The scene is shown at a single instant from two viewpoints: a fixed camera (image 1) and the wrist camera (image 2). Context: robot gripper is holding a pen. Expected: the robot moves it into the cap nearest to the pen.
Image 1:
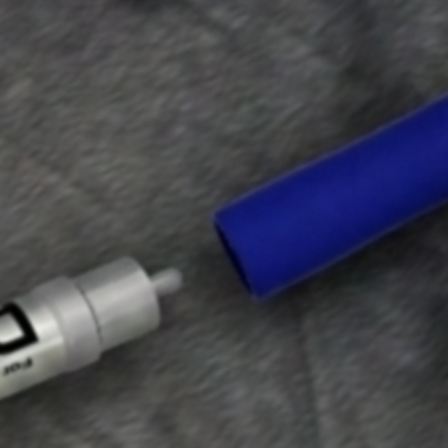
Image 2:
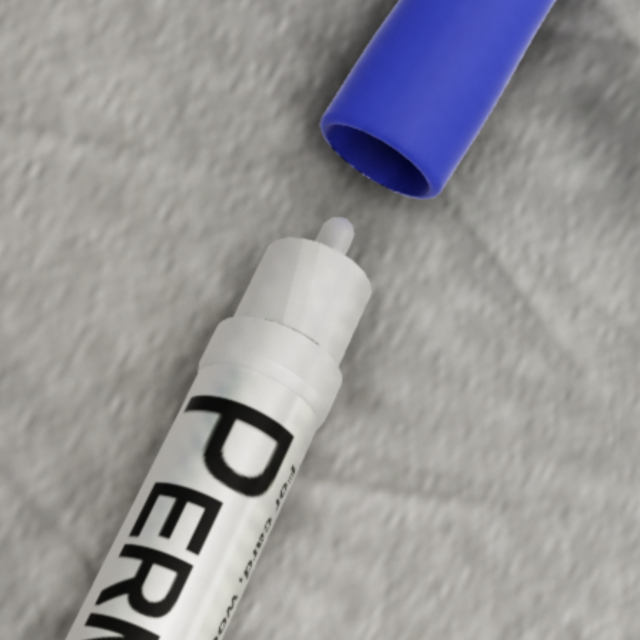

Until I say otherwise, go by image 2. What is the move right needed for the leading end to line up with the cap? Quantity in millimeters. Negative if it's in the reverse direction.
-0.4
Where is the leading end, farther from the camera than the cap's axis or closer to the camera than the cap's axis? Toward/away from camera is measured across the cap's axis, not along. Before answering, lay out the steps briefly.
Image 2: leading end at [343, 220], cap at [377, 160]
Image 1: leading end at [181, 275], cap at [233, 257]
Let g be the gap along the axis, d the offset away from image 2's camera, and s the offset to the right in image 2
s ≈ 0.4 mm
In image 2 it looks 7.8 mm out along the axis: 0.95 g + 0.31 d = 7.8
In image 1 it looks -1.3 mm across the axis (down is positive): 0.58 d + 0.82 s = -1.3
Solving: g = 9.1 mm, d = -2.8 mm
So: Closer
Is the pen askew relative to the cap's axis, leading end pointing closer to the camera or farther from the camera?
Farther
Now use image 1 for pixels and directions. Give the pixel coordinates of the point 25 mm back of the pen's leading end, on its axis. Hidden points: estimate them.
[48, 331]
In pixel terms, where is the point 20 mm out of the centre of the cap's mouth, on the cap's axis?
[125, 312]
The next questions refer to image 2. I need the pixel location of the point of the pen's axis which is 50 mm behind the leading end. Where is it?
[161, 603]
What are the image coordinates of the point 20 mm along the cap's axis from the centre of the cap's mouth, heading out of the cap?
[289, 300]
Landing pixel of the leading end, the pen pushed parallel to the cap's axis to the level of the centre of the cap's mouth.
[384, 156]
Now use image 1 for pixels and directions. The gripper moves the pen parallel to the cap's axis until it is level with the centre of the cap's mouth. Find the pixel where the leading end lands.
[230, 250]
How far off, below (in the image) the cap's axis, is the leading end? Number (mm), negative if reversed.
-1.3
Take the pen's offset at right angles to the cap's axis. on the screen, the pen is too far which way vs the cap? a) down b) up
b
